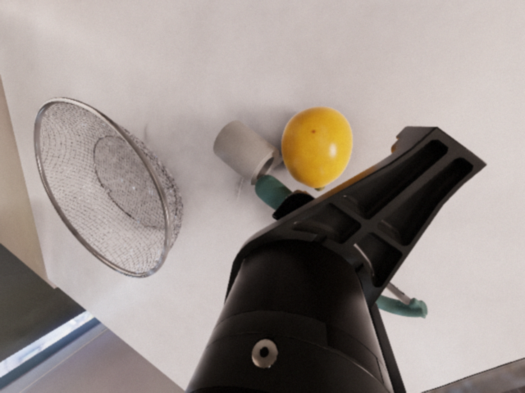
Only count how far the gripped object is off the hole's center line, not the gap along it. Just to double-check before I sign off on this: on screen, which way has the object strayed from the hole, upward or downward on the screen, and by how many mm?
Downward, 12.9 mm

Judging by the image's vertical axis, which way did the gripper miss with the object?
Down

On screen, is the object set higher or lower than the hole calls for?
lower
